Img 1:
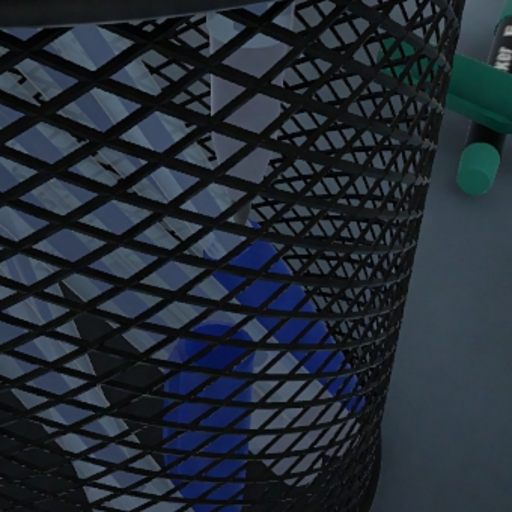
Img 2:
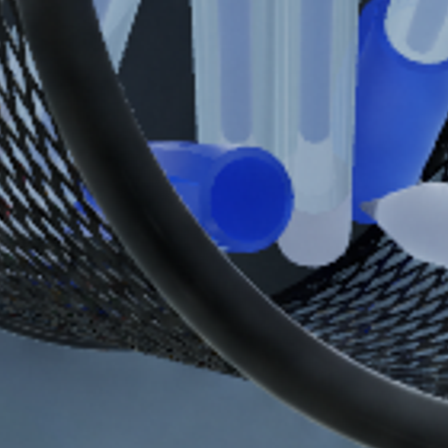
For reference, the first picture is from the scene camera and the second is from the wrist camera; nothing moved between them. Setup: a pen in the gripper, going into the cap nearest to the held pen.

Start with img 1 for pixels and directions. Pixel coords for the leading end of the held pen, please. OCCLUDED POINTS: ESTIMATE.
[239, 234]
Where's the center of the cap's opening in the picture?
[215, 346]
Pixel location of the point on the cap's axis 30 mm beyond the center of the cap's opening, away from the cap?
[222, 122]
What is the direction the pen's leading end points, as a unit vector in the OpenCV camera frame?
[-0.03, 0.70, 0.71]
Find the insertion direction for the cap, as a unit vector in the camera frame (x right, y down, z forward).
[-0.03, 0.77, 0.63]
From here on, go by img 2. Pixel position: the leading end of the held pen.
[363, 205]
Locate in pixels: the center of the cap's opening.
[248, 199]
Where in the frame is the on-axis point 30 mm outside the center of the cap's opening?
[419, 210]
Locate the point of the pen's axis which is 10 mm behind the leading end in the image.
[413, 217]
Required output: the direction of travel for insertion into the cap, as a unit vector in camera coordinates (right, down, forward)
[-0.55, -0.03, 0.84]
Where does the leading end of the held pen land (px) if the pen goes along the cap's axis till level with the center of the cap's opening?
[280, 200]
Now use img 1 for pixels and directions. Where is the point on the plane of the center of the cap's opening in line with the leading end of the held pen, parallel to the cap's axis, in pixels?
[234, 333]
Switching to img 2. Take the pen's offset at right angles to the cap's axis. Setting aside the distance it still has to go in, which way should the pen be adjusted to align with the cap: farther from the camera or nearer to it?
Nearer
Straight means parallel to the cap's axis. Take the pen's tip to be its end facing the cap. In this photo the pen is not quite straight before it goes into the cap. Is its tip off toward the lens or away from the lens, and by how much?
Away from the lens, 4°
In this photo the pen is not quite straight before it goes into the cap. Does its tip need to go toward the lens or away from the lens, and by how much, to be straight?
Toward the lens, 4°
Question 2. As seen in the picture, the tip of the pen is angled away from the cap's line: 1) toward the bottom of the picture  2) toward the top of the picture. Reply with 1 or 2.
2
